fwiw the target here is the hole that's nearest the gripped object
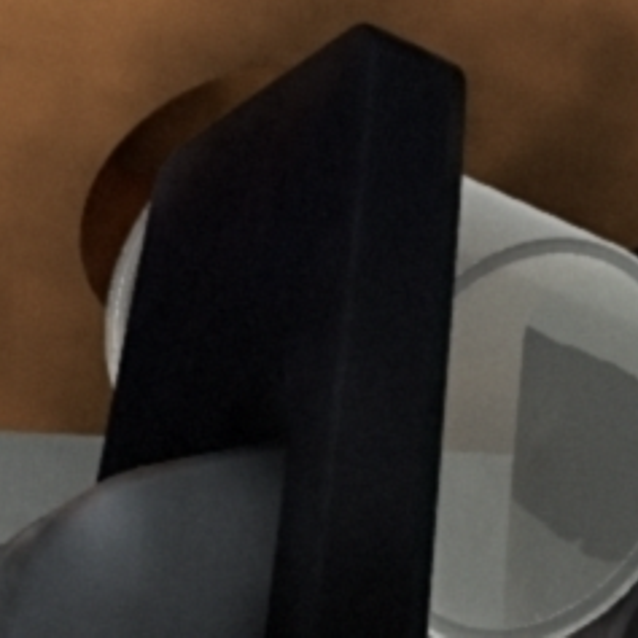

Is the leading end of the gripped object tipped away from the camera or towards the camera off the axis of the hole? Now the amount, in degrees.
20° away

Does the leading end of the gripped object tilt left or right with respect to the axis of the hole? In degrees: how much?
20° left

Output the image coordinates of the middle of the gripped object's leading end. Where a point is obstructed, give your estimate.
(281, 298)

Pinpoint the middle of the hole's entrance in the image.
(263, 215)

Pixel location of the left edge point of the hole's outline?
(84, 270)

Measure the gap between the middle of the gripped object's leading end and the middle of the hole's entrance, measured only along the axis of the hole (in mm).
8.4

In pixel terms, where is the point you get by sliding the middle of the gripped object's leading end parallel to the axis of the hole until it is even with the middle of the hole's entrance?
(262, 219)
